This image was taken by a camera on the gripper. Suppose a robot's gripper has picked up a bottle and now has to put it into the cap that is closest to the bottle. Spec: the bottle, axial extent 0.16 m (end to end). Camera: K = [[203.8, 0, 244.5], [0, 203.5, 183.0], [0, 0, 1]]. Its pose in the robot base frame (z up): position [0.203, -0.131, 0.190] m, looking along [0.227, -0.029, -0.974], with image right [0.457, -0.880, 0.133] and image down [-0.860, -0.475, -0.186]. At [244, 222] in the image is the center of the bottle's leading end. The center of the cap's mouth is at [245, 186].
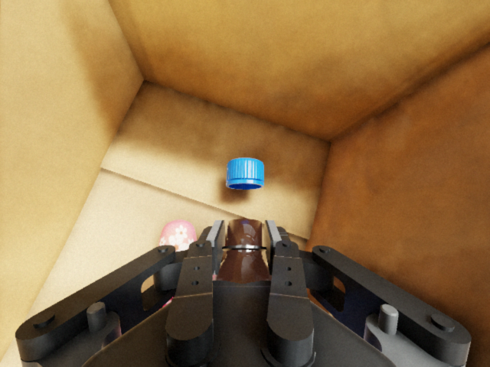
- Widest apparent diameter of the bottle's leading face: 34 px
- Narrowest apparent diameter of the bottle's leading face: 7 px
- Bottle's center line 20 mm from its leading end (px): [244, 250]
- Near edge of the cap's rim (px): [245, 183]
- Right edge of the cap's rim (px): [261, 186]
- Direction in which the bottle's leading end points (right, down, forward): [0.01, -0.92, 0.40]

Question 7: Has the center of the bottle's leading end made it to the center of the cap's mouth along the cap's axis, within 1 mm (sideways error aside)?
No
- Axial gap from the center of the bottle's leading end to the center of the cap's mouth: 27.8 mm
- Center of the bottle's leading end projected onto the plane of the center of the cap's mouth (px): [245, 185]

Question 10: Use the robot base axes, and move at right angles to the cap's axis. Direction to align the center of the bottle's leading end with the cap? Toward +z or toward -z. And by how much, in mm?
Hard to tell from this view: probably between 15.0 mm -z and 1.0 mm +z. I'd look again from closer, or from another side.

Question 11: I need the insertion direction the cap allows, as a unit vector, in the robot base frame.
[0.89, 0.45, 0.00]

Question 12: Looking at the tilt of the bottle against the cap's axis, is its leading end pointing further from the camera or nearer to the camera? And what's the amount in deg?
12° further

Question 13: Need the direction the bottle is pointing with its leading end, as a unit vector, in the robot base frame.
[0.89, 0.41, -0.21]

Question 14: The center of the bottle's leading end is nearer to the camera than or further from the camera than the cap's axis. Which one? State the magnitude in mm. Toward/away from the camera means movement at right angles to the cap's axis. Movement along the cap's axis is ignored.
Unclear from this view: probably between 19.0 mm nearer and 0.0 mm. I'd look again from closer, or from another side.

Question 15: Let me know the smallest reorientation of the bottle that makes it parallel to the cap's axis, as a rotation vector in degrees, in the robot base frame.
[5, -11, 2]
